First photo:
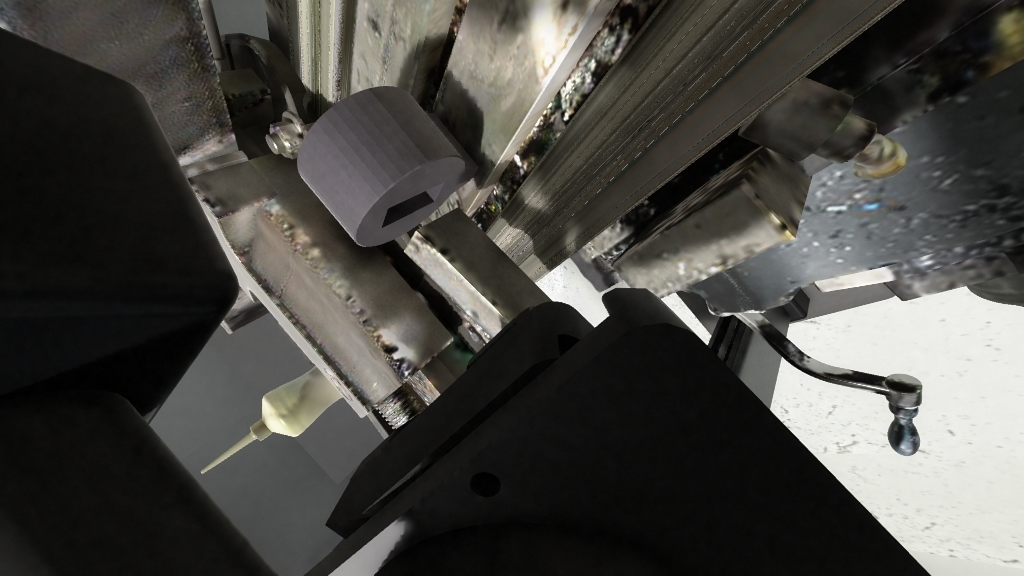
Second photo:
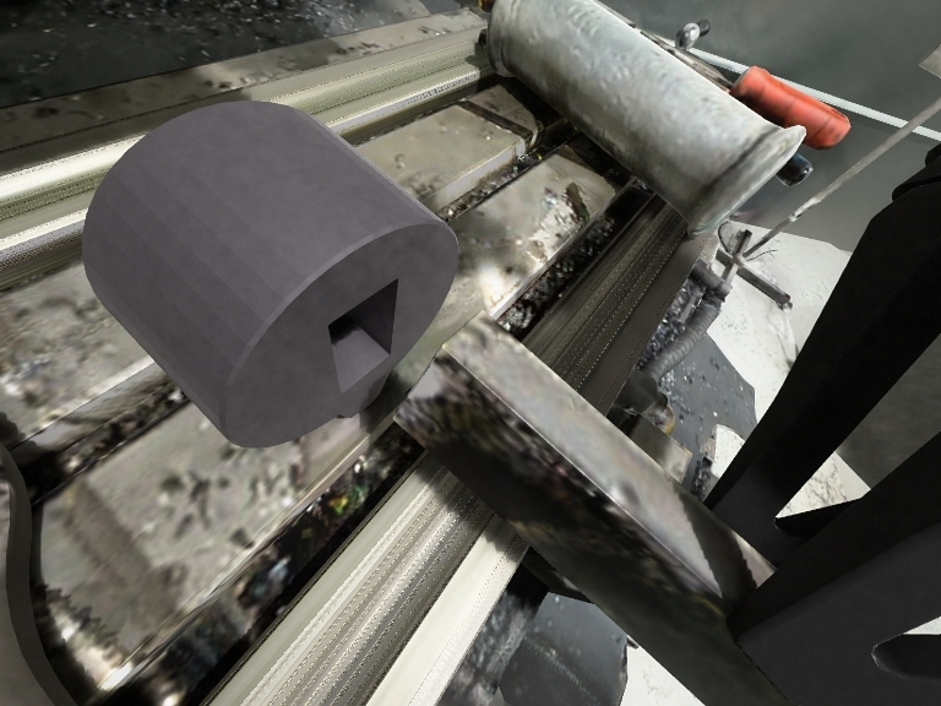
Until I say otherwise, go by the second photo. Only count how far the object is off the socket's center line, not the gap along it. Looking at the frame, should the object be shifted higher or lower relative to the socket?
Lower
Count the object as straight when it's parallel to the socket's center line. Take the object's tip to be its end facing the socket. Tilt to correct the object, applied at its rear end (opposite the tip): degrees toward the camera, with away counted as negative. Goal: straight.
6°
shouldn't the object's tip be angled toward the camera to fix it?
no
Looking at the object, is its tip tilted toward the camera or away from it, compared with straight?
toward
